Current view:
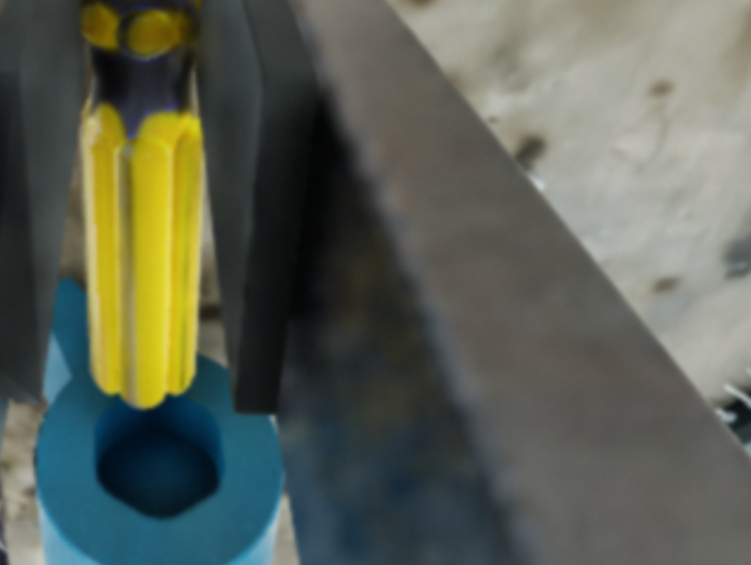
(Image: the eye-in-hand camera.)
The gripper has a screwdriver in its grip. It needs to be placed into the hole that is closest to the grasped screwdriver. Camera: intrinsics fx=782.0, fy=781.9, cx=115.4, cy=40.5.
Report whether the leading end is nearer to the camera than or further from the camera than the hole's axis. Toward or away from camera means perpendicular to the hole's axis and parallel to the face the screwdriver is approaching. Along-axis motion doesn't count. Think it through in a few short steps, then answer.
Leading end at (142, 369), hole at (158, 447)
Gap along the axis ≈ 3.6 mm
Pushed straight in, it lands at (142, 383)
Its miss has a component of 63.8 px further from the camera
Scale that way ≈ 5.86 px/mm
Offset = 63.8 / 5.86 = 10.9 mm
Final answer: Further
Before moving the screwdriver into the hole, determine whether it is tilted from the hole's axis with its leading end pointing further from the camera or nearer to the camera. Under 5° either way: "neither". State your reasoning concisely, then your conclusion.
If it were straight, the screwdriver would be seen about 37° from end-on
It's seen about 40° from end-on
Its back end leans 40 - 37 = 3° further from the camera, so its leading end points nearer to the camera
Final answer: neither
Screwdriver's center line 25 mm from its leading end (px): (142, 248)
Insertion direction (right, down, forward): [0.02, 0.87, 0.50]
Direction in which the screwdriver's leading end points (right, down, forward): [0.02, 0.89, 0.46]
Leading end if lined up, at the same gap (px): (158, 433)
